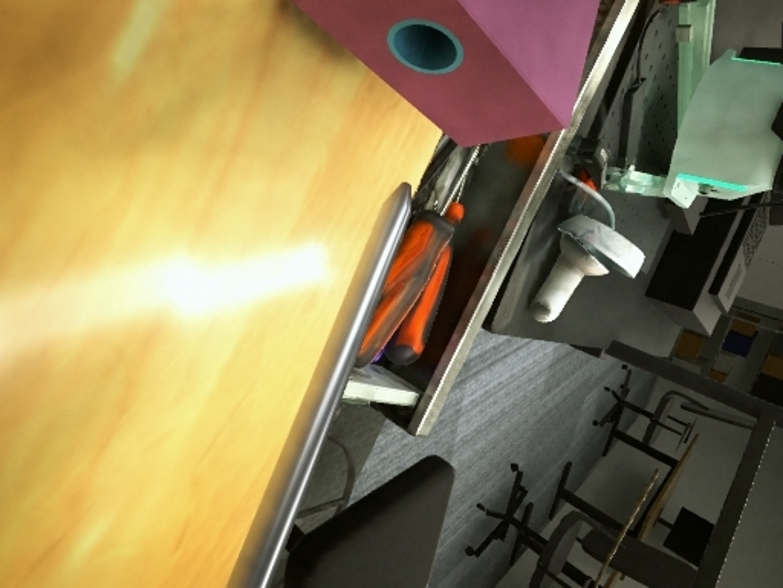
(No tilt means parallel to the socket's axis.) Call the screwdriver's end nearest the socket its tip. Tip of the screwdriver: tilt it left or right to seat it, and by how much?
Left by 5°
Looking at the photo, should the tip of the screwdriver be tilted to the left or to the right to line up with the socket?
To the left.
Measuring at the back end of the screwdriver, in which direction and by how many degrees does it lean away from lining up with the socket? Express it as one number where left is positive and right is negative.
+5°
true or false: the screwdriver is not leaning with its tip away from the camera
false
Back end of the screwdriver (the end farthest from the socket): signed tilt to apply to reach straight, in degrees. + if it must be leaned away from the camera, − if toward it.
11°
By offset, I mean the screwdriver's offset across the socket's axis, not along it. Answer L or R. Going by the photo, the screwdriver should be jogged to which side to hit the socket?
L
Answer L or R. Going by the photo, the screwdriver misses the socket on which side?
R
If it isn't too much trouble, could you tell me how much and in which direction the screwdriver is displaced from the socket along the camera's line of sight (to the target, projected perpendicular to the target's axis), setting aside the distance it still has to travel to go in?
0.8 mm away from the camera
